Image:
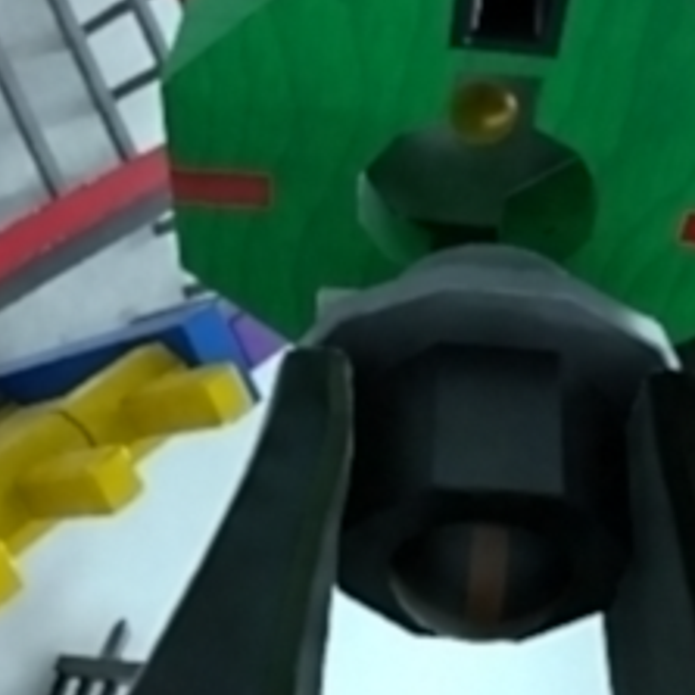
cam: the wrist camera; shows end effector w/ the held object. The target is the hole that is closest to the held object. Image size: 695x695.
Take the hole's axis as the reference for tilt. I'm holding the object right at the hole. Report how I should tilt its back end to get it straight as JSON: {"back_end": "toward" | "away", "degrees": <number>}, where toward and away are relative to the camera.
{"back_end": "away", "degrees": 4}
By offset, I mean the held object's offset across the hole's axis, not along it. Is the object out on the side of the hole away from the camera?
Yes
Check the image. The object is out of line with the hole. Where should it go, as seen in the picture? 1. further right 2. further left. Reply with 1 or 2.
2
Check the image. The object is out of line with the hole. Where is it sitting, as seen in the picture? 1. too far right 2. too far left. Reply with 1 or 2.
1
